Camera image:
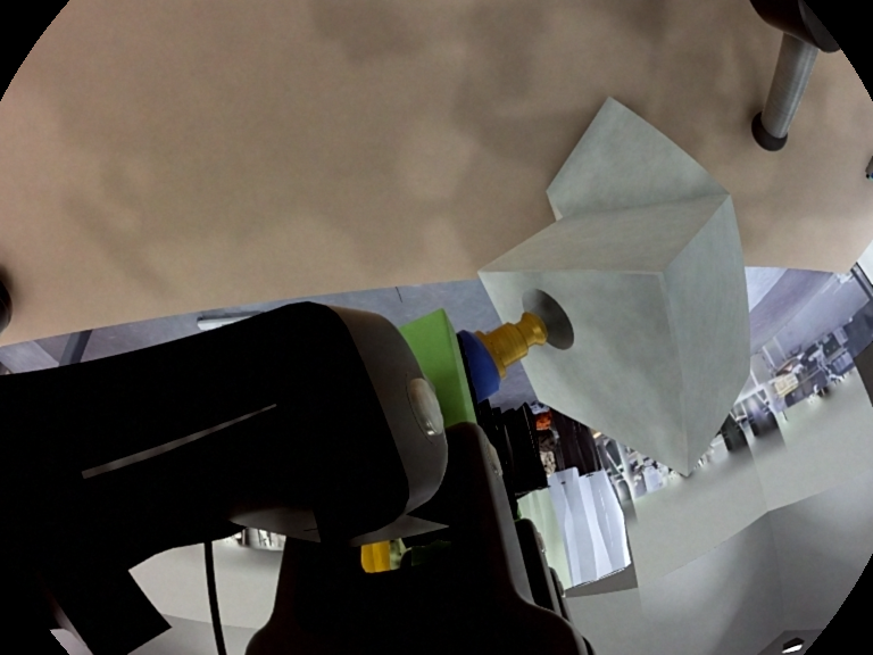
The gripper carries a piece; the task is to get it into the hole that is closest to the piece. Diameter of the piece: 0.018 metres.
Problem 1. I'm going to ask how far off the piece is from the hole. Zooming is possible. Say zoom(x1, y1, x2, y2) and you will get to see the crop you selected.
zoom(430, 220, 590, 380)
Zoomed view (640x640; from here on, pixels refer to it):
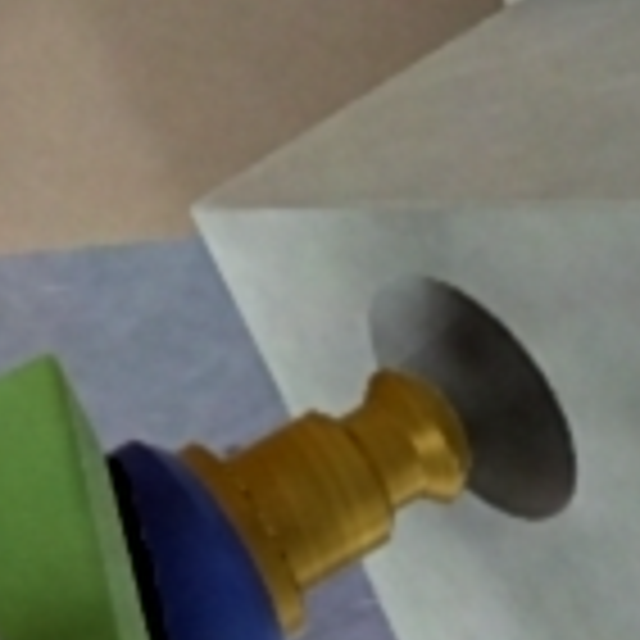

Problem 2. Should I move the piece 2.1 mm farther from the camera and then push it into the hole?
Not yet. Swing the piece's back end 6° down in the image and 6° closer to the camera, pivoting on its leading end. Then make that move, and guide it straight in.

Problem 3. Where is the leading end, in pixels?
[437, 422]

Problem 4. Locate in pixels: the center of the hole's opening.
[468, 400]

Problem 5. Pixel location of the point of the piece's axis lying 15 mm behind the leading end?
[247, 536]

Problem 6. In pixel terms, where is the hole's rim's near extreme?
[529, 352]

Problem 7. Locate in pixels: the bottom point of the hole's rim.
[555, 516]

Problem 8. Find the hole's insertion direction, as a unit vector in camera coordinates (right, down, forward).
[0.81, -0.54, 0.23]

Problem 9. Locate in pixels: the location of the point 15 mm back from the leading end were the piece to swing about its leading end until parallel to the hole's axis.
[266, 553]

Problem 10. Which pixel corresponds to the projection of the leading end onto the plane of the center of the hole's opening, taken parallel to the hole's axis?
[479, 389]
